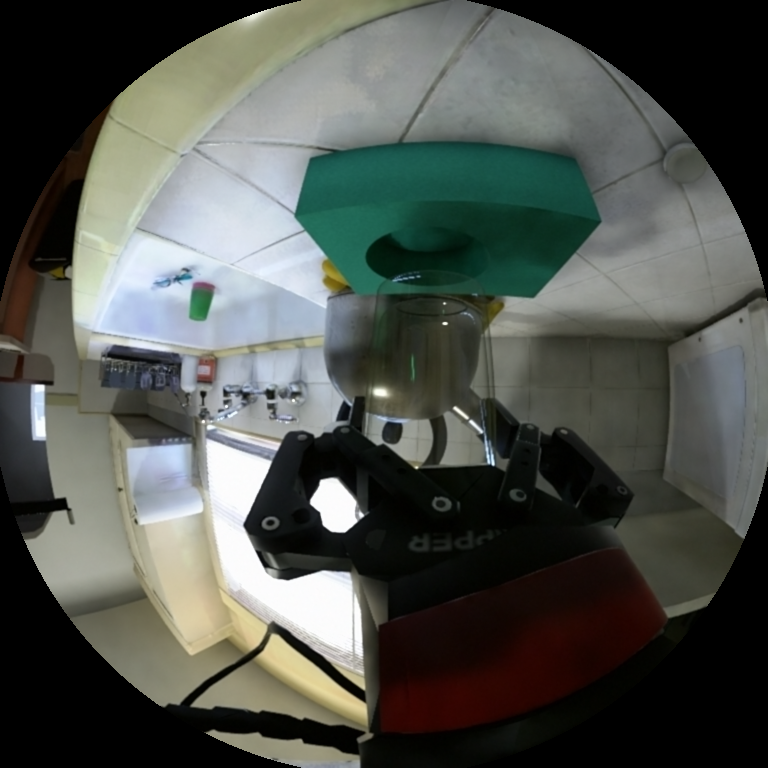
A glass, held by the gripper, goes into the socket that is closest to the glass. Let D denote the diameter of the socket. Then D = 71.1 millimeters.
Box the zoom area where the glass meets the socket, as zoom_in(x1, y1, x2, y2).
zoom_in(200, 100, 630, 530)
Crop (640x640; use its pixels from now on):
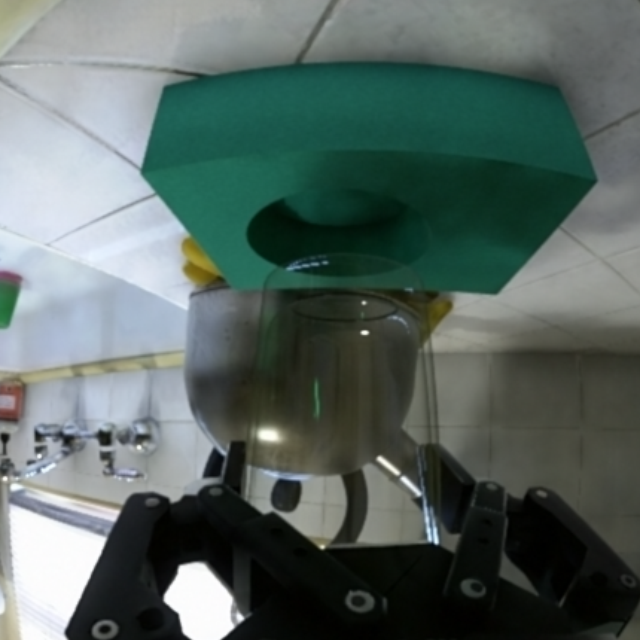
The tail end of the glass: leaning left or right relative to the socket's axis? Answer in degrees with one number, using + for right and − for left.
1
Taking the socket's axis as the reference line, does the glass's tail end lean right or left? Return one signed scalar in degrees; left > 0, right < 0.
-1
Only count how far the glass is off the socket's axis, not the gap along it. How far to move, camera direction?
10.8 mm toward the camera.
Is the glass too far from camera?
Yes
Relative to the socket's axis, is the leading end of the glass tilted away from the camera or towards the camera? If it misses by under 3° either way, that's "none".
towards
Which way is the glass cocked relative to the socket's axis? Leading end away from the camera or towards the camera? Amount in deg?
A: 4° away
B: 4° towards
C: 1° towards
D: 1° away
B
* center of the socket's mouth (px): [339, 241]
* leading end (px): [343, 279]
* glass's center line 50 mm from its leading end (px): [343, 403]
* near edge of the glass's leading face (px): [343, 250]
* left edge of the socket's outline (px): [248, 243]
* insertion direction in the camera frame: [0.04, -1.00, 0.04]
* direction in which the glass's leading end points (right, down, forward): [0.02, -1.00, -0.03]
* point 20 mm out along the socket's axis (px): [339, 288]
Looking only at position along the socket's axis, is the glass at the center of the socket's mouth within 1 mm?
no
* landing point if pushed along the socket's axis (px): [343, 253]
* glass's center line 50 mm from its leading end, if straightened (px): [342, 403]
